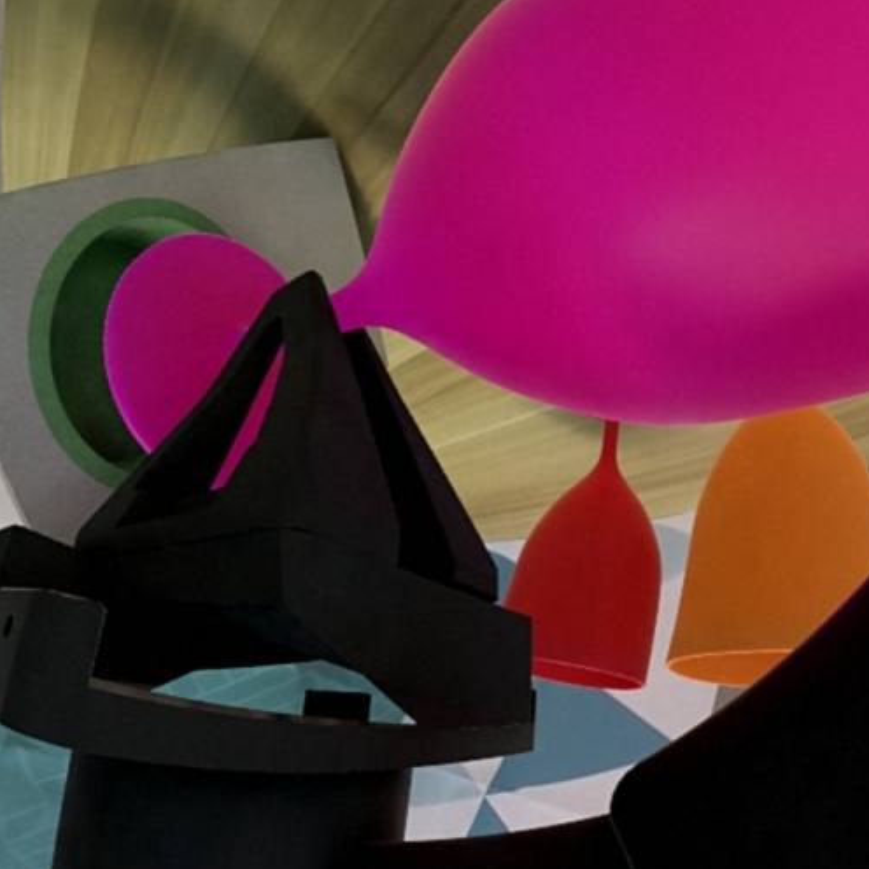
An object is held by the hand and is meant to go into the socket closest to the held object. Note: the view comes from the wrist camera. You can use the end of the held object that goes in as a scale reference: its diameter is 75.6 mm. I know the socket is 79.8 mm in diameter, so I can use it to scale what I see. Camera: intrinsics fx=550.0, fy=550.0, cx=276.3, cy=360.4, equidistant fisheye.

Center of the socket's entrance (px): (168,346)
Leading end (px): (225,358)
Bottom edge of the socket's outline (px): (176,475)
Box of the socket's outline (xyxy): [49, 217, 258, 477]
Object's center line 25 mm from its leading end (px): (284,334)
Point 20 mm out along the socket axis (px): (211,343)
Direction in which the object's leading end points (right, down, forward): [-0.65, 0.24, 0.72]
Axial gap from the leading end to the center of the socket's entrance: 20 mm
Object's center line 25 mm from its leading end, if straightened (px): (293,356)
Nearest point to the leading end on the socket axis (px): (212,343)
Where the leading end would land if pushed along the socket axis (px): (181,360)
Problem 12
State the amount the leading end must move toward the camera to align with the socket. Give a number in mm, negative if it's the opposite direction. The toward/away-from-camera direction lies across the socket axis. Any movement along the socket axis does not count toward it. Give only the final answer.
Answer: 5
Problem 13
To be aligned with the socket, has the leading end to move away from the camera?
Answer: No
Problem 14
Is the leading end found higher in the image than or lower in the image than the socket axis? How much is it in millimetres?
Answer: 4 mm lower
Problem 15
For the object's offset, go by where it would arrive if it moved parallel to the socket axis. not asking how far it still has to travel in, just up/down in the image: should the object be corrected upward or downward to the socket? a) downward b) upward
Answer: b
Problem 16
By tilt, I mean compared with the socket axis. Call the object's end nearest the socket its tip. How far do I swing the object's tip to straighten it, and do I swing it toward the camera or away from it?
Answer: 6°, toward the camera
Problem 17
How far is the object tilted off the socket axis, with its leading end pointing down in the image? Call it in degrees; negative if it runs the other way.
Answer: 13
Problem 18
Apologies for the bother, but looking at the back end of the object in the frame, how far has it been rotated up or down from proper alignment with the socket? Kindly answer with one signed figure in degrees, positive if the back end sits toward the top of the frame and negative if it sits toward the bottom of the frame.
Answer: +13°
